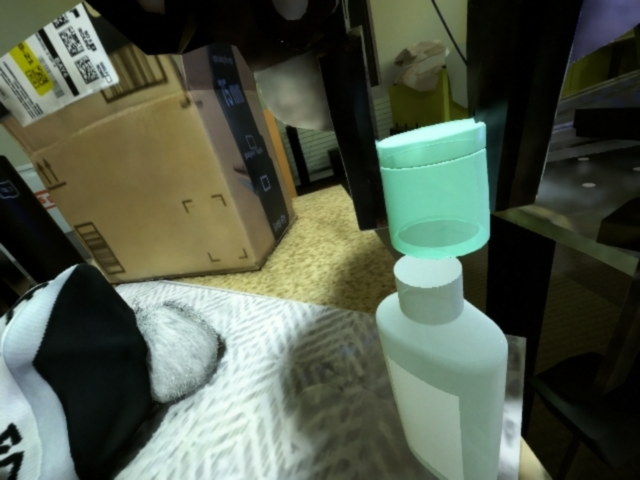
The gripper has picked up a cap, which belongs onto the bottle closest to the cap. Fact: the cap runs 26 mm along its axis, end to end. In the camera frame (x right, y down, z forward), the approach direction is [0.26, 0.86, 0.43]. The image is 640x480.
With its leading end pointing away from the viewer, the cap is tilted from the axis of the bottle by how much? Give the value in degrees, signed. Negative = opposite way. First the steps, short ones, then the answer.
If it were straight, the cap would be seen about 60° from end-on
It's seen about 63° from end-on
Its rear end leans 63 - 60 = 3° away from the viewer, so its leading end points toward the viewer
Answer: -3
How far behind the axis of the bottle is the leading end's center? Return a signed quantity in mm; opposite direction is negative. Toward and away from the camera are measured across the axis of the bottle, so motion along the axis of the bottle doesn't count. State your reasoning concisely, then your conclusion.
Leading end at (437, 236), bottle at (426, 267)
Gap along the axis ≈ 9.9 mm
Pushed straight on, it lands at (439, 268)
Its miss has a component of 2.0 px toward the viewer
Scale that way ≈ 2.16 px/mm
Offset = 2.0 / 2.16 = 0.9 mm
Answer: -0.9
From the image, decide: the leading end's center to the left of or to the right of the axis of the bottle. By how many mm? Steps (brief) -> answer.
Leading end at (437, 236), bottle at (426, 267)
Gap along the axis ≈ 9.9 mm
Pushed straight on, it lands at (439, 268)
Its miss has a component of 13.2 px to the right
Scale that way ≈ 3.97 px/mm
Offset = 13.2 / 3.97 = 3.3 mm
Answer: right, 3.3 mm
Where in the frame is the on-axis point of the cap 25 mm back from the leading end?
(427, 133)
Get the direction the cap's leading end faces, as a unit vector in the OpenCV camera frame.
[0.25, 0.89, 0.39]
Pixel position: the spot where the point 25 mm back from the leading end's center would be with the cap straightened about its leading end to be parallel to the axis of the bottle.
(428, 134)
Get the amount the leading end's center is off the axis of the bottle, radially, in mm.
3.4 mm
